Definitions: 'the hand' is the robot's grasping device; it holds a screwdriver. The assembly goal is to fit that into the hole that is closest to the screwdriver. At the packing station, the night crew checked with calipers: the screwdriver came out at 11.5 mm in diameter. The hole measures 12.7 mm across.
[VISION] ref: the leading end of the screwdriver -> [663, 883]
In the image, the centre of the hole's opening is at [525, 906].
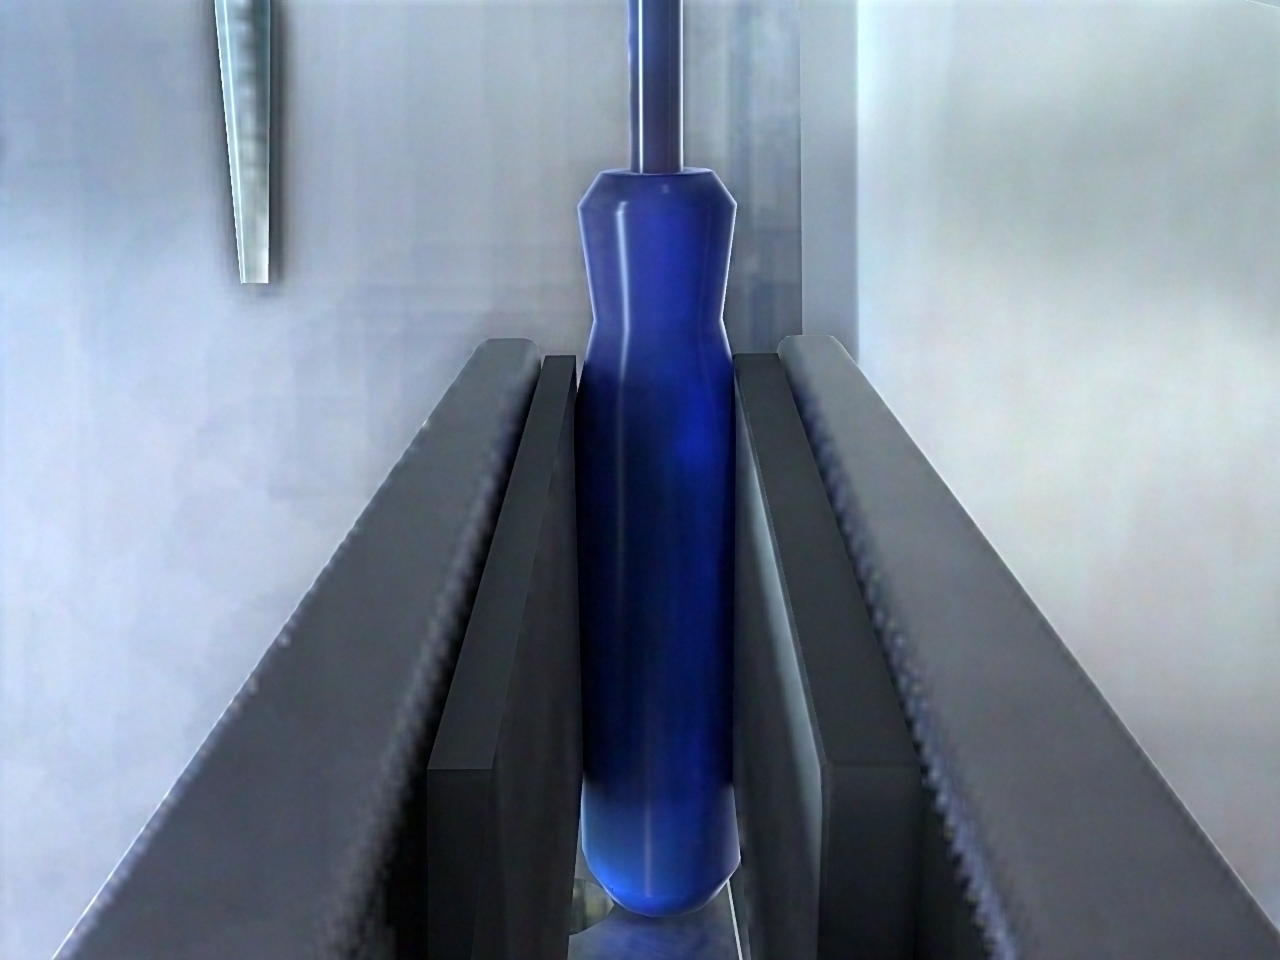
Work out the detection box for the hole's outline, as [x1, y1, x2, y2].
[437, 874, 614, 942]
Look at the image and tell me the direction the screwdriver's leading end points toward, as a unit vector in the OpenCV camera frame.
[0.01, 0.95, 0.31]
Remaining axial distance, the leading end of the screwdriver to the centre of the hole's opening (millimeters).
1.3 mm
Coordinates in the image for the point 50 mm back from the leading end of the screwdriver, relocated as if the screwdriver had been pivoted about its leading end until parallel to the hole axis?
[651, 177]
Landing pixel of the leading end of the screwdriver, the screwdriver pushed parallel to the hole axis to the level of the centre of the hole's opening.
[663, 901]
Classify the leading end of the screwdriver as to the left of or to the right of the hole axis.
Right
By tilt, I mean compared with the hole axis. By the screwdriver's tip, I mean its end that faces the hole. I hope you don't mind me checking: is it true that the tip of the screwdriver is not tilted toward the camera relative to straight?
Yes
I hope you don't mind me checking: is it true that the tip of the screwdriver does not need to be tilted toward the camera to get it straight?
No
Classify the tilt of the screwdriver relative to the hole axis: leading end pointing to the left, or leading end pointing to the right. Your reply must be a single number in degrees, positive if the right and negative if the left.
0
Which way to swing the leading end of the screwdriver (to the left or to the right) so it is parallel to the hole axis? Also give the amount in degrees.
0°
